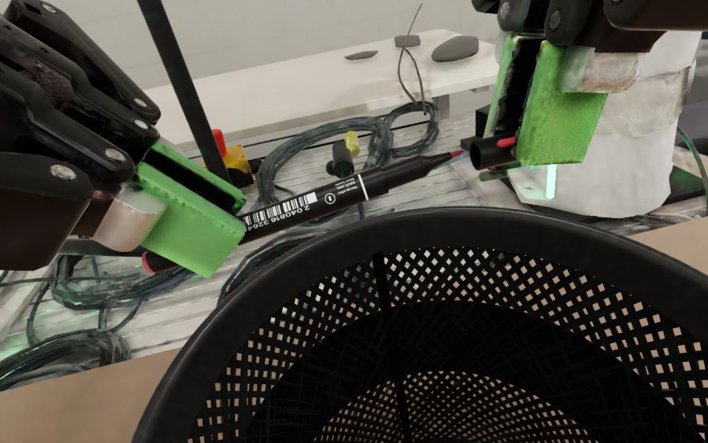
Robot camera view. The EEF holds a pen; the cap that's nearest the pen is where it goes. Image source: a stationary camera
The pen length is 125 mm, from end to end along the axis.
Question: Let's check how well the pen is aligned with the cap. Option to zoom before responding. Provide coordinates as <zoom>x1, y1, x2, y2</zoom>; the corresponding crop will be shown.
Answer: <zoom>380, 90, 500, 210</zoom>
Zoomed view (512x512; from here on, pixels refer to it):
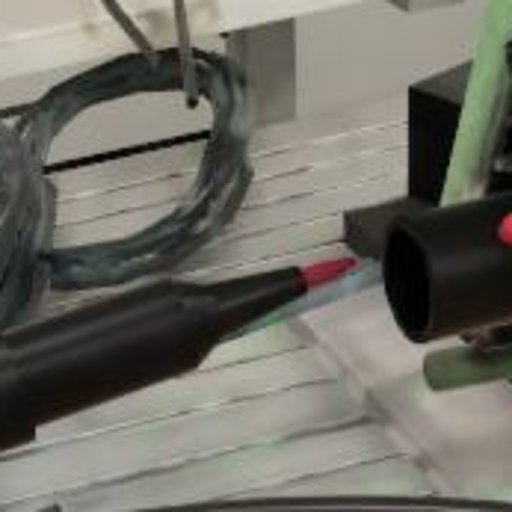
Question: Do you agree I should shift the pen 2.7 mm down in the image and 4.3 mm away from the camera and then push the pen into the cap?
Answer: No. That move goes the wrong way. Swing the pen's rear end 6 degrees up in the image and 3 degrees toward the camera, pivoting on its leading end. Shift the pen 2.7 mm down in the image and 4.3 mm toward the camera. Then slide it straight in.
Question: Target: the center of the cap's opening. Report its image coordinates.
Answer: [407, 281]
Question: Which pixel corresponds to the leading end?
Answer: [357, 260]
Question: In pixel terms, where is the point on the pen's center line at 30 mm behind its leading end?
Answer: [25, 378]
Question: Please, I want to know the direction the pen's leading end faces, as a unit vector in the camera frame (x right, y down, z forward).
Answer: [0.94, -0.33, -0.03]
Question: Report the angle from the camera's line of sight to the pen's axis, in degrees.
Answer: 73 degrees
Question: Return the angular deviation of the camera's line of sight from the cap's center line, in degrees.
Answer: 69 degrees
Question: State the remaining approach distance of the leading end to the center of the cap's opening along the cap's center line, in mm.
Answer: 2.2 mm
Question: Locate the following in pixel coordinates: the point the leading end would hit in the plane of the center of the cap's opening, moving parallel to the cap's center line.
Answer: [382, 254]
